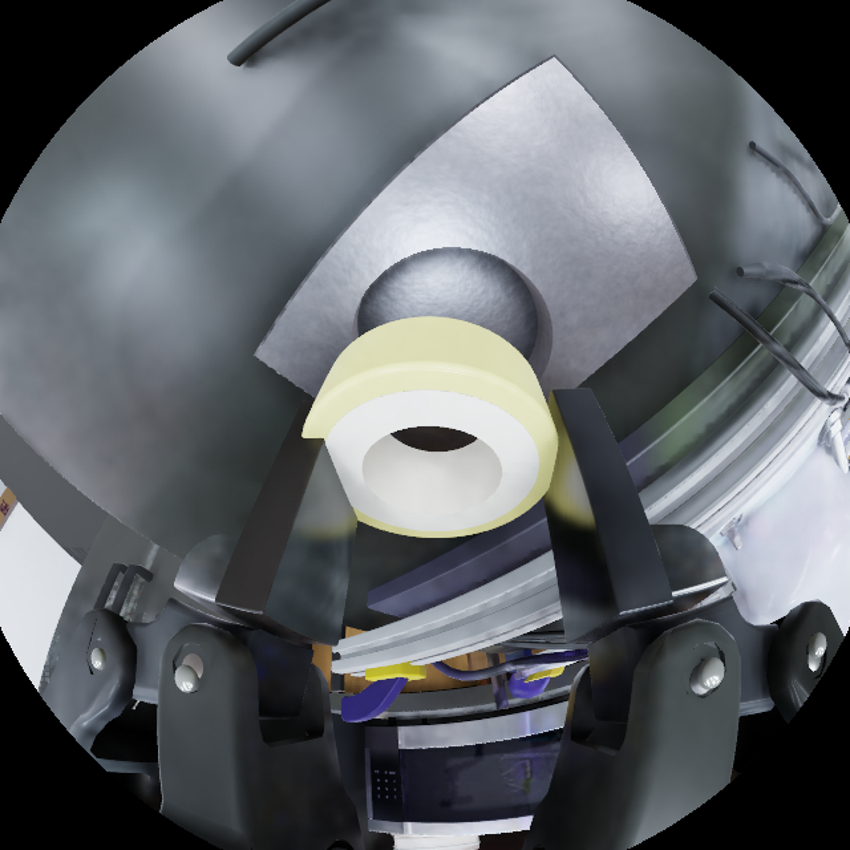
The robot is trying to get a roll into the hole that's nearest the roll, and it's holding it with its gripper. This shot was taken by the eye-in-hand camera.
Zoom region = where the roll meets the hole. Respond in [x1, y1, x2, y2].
[220, 200, 600, 580]
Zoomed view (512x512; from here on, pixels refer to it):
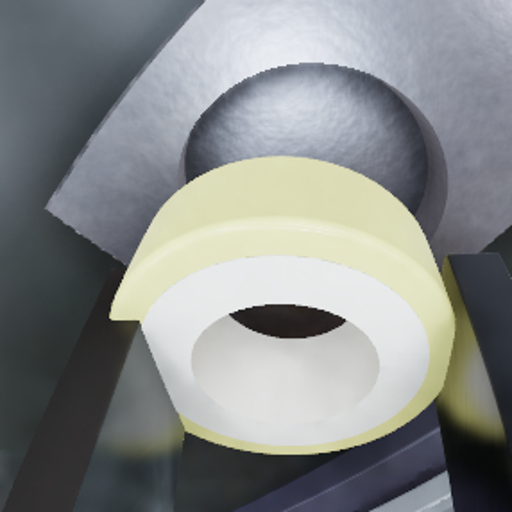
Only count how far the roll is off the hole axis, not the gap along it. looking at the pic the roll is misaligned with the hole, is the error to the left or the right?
to the left
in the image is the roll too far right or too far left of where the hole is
too far left
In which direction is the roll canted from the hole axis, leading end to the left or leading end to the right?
right
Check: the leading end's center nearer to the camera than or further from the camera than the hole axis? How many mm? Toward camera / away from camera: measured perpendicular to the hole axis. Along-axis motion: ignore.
further, 7.1 mm
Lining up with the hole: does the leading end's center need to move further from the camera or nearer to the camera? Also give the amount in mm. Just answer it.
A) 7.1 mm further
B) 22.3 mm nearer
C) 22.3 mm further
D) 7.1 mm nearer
D
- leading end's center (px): (289, 286)
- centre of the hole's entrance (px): (318, 194)
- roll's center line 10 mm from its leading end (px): (290, 333)
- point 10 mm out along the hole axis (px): (329, 222)
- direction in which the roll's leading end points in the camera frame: [0.01, -0.63, 0.77]
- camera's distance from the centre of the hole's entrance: 7.1 cm
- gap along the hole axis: 12.8 mm
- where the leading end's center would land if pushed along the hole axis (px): (282, 243)
